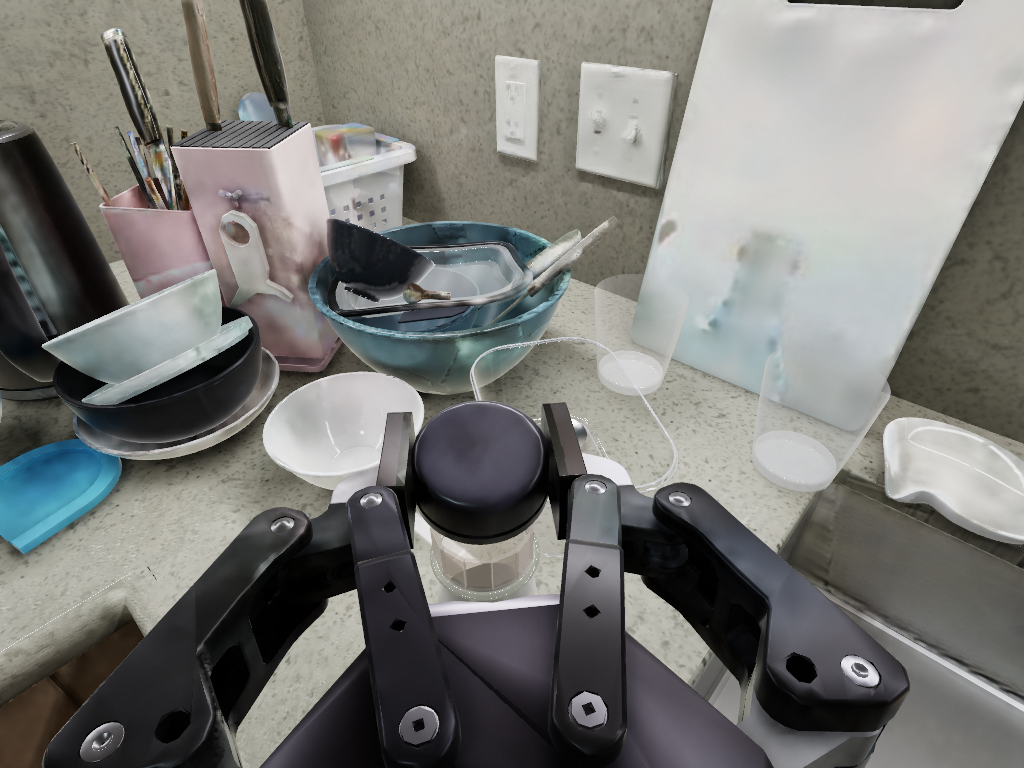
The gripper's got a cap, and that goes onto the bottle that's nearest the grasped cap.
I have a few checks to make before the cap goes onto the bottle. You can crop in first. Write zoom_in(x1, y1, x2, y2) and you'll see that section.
zoom_in(340, 350, 660, 670)
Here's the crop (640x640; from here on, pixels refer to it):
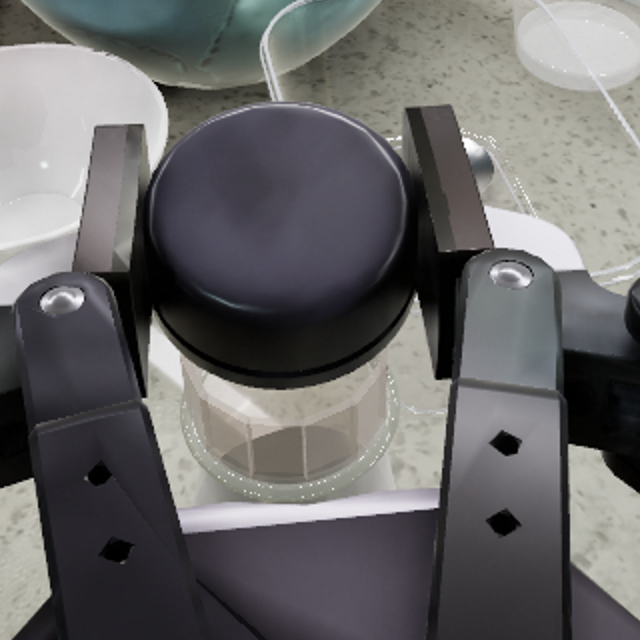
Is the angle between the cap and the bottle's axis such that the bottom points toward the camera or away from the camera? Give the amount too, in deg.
away, 11°
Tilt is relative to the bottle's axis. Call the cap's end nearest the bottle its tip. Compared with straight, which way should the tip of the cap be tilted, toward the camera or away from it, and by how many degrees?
Toward the camera, 11°
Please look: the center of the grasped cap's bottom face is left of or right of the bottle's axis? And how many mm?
right, 0.3 mm
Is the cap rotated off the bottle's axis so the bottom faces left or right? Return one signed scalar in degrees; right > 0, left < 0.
-1
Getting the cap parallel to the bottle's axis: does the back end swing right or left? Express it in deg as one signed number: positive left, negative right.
1
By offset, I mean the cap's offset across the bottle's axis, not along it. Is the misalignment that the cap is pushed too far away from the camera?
No
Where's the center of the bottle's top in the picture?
(285, 338)
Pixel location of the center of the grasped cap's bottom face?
(283, 266)
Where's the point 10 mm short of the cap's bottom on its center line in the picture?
(282, 229)
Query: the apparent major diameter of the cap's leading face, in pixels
271 px
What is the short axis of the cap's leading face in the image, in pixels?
229 px
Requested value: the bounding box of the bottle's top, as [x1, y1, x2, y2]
[180, 262, 389, 426]
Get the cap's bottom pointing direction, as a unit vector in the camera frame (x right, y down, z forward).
[-0.02, 0.68, 0.74]
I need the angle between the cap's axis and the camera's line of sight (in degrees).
33°
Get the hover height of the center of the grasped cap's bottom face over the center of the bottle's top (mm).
24.0 mm
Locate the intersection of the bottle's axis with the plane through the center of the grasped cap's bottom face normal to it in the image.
(279, 237)
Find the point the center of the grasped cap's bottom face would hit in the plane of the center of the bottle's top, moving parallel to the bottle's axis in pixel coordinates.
(288, 367)
